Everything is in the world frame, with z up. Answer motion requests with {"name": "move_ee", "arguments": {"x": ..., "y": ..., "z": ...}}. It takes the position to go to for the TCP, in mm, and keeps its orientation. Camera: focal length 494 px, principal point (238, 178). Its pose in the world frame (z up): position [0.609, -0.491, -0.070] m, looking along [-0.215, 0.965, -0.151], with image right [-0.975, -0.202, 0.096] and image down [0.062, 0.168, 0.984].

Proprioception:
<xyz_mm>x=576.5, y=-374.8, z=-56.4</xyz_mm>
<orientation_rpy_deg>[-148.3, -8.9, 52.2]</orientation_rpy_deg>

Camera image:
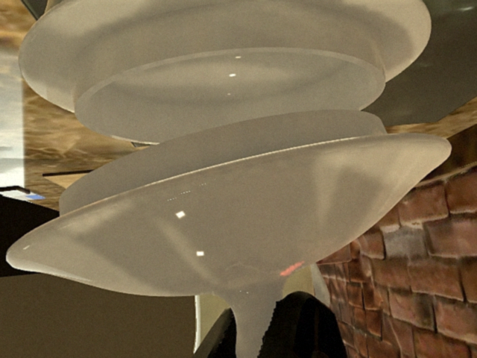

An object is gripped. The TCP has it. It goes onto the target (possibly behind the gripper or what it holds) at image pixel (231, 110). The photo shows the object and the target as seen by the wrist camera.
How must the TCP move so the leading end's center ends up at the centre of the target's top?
{"name": "move_ee", "arguments": {"x": 572.6, "y": -371.4, "z": -72.7}}
